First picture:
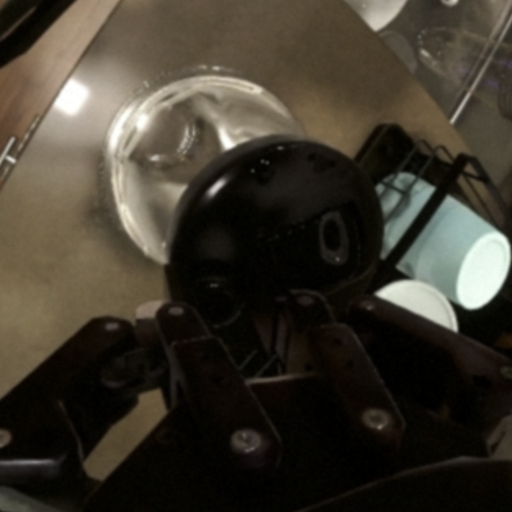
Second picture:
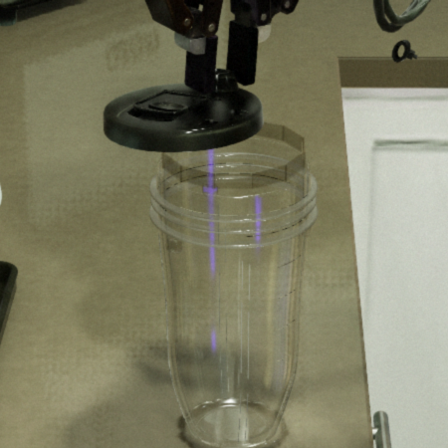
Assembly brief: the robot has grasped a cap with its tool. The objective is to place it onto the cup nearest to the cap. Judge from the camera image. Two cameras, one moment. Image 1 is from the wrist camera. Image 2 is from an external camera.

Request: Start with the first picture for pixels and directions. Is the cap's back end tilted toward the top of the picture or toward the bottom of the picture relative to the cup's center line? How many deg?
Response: 4.1 degrees down
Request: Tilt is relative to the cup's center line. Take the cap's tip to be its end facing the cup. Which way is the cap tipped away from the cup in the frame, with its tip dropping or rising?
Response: rising
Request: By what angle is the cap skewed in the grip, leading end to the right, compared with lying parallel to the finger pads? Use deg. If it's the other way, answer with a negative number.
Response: -2.7
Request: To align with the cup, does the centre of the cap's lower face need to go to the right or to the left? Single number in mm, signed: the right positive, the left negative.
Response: -22
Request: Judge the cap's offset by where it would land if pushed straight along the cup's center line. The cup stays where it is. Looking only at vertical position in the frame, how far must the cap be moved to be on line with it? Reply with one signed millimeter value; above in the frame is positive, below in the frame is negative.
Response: +22 mm
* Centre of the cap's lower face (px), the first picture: (276, 245)
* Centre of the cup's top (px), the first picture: (225, 189)
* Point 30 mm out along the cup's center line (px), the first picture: (247, 210)
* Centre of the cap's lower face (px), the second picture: (183, 126)
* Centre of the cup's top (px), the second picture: (233, 145)
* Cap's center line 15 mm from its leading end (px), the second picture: (182, 102)
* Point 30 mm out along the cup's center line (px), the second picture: (233, 99)
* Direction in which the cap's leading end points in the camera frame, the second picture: [0.06, 0.93, 0.37]
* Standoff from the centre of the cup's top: 10 mm
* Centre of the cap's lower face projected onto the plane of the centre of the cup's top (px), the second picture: (183, 141)
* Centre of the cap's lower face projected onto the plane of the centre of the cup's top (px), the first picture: (268, 236)
